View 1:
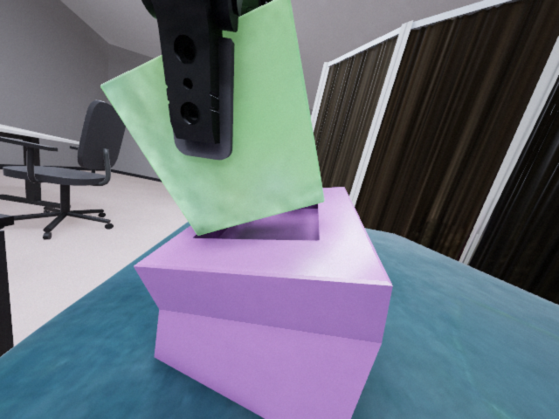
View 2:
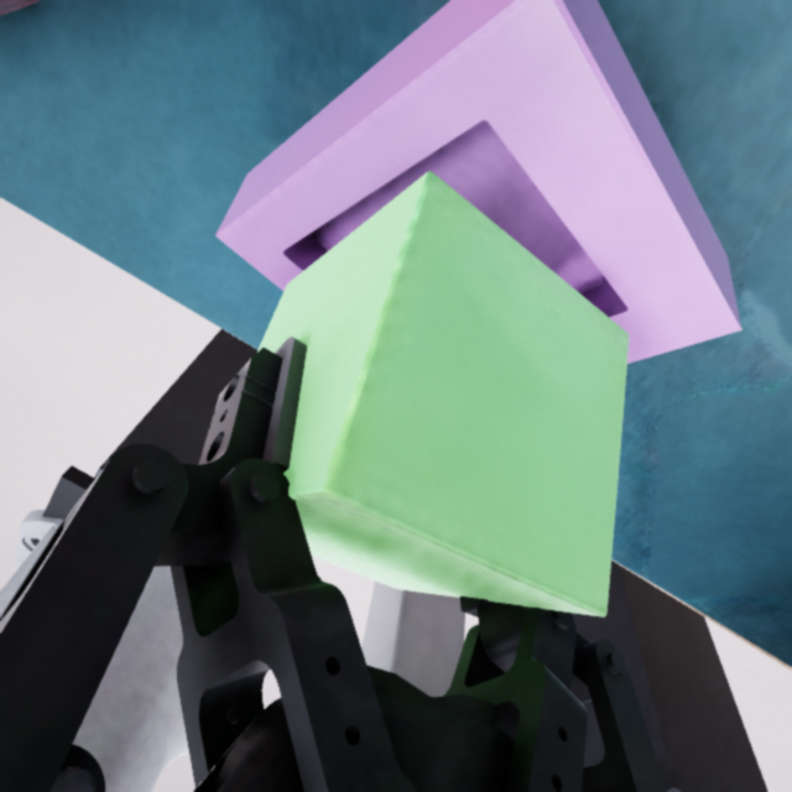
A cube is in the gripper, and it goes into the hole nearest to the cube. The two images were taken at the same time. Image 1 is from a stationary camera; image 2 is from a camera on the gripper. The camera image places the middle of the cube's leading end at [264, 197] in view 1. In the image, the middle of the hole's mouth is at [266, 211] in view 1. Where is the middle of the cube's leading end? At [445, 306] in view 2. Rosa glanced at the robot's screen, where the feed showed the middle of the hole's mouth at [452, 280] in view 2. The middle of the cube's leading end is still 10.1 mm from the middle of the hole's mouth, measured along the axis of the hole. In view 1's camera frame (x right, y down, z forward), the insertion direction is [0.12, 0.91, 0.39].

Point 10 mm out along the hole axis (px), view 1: [264, 198]
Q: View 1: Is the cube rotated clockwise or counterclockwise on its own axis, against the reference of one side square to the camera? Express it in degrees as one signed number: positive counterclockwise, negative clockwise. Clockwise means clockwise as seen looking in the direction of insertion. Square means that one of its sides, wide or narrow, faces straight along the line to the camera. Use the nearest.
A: -13
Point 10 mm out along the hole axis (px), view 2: [447, 306]
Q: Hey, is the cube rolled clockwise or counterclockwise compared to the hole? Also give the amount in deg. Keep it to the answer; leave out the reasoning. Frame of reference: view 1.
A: Counterclockwise, 10°
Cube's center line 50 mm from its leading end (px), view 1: [235, 119]
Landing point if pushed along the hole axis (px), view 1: [266, 211]
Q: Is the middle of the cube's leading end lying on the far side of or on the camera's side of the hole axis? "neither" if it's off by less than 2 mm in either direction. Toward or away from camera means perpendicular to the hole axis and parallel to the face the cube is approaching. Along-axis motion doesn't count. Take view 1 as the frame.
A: neither
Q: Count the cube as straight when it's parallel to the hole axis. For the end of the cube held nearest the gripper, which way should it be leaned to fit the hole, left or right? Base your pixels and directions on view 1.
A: right
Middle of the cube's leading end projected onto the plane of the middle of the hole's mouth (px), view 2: [450, 280]
